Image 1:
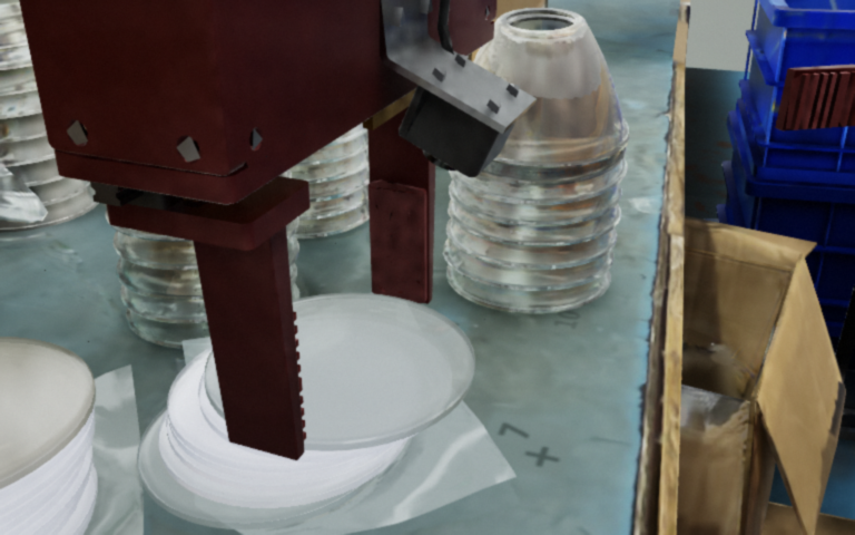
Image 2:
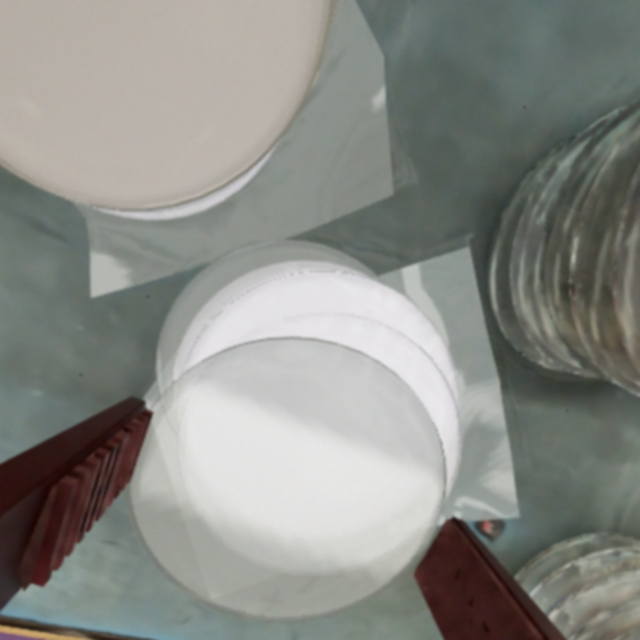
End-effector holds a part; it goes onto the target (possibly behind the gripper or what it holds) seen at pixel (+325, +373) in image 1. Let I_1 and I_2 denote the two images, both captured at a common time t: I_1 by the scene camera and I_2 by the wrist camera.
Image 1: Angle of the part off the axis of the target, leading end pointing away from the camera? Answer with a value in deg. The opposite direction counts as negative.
0.9
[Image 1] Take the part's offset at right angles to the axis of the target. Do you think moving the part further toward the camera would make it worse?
Yes
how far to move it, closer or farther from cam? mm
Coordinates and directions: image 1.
farther, 11 mm
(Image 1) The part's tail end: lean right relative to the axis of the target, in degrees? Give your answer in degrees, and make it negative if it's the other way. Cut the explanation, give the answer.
0.3
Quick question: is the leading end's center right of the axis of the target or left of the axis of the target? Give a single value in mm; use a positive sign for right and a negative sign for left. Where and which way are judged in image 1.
5
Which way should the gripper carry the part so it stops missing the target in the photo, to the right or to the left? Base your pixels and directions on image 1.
It should carry it to the left.
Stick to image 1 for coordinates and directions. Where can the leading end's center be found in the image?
(340, 364)
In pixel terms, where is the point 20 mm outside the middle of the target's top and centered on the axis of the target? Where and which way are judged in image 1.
(321, 321)
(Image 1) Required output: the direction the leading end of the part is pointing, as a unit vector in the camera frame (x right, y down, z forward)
[0.00, 0.89, 0.45]
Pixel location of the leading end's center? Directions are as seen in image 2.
(290, 493)
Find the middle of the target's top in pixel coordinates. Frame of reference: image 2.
(323, 457)
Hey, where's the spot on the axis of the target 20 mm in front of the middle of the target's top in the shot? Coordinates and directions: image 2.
(331, 487)
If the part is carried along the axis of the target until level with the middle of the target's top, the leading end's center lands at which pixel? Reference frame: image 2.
(289, 478)
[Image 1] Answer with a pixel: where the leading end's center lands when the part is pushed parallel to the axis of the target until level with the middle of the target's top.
(342, 390)
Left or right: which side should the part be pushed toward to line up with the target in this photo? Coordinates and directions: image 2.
right
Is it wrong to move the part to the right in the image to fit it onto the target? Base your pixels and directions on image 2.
No
